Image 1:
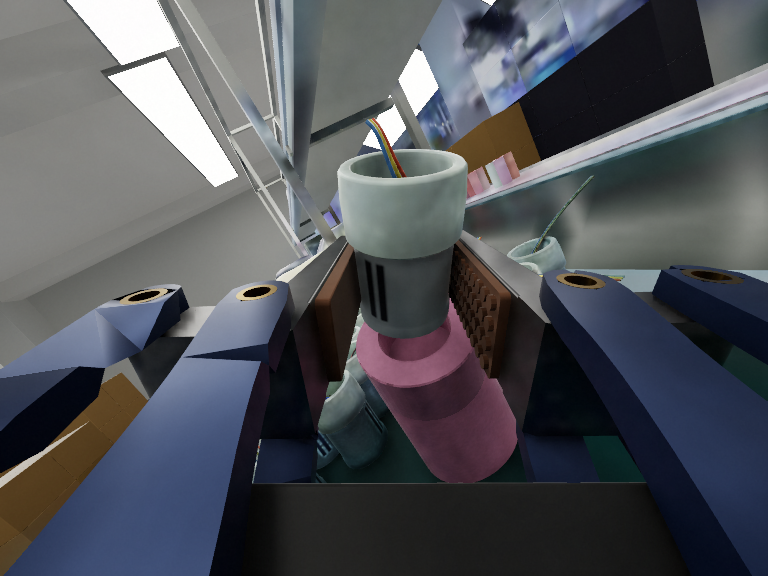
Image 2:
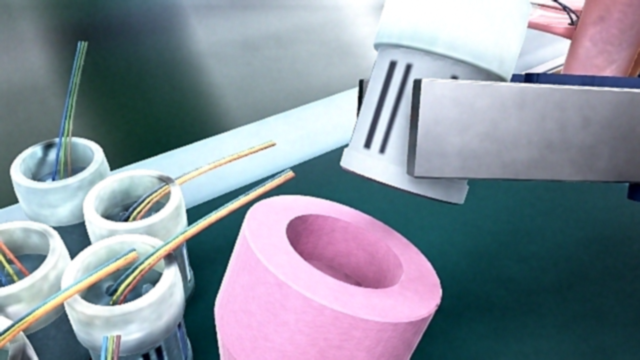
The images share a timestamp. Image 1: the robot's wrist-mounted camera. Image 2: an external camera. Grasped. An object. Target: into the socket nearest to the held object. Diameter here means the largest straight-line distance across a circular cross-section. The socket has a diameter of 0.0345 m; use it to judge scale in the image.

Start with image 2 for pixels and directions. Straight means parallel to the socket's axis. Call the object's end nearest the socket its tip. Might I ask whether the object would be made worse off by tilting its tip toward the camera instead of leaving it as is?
Yes
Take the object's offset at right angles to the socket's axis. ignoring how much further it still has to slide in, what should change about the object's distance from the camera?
make it closer
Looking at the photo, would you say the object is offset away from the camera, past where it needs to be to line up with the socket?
Yes
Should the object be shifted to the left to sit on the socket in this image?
Yes
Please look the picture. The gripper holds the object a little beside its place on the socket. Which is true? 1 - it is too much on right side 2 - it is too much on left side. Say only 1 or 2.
1
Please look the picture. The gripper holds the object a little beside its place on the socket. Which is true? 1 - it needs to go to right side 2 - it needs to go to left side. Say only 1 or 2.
2
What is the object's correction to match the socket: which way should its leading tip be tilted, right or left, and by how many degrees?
Left, 7 degrees
